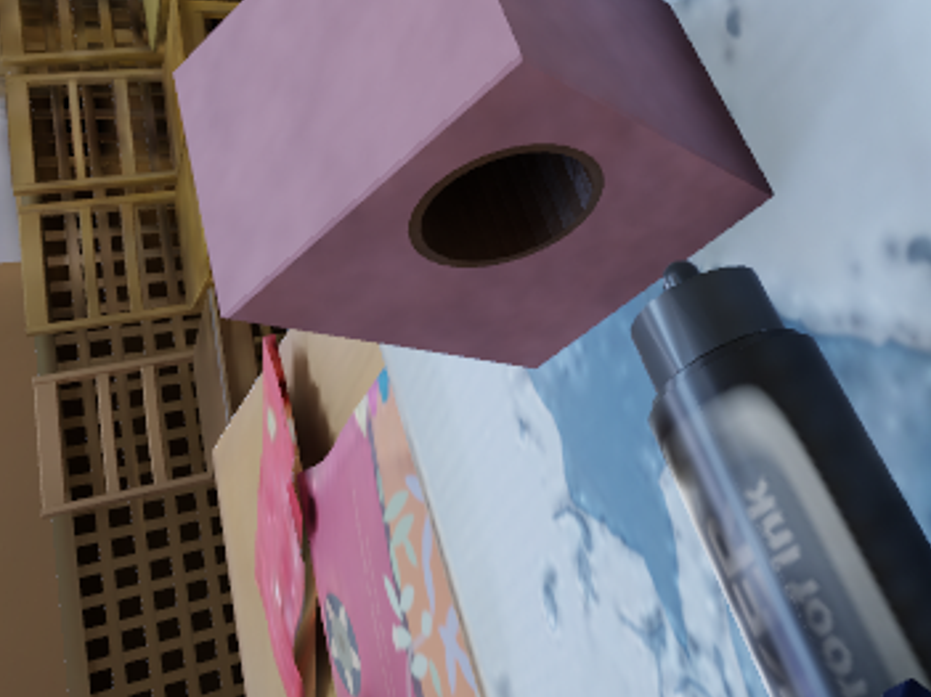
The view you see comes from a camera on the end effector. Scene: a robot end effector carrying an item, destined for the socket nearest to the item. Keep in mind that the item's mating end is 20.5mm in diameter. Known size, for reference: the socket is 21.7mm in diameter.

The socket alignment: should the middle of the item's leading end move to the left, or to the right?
left
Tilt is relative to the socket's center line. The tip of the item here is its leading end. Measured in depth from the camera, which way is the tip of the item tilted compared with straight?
Toward the camera
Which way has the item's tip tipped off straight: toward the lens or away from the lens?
Toward the lens, by 1.8°.
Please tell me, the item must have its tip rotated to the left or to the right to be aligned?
To the right.
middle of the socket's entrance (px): (509, 209)
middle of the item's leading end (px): (673, 263)
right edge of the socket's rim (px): (591, 175)
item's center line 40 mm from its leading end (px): (840, 594)
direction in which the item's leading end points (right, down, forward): [-0.42, -0.79, 0.44]
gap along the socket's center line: 15.7 mm
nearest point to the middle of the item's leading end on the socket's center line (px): (550, 317)
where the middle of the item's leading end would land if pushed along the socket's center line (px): (625, 160)
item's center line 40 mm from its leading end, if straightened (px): (829, 598)
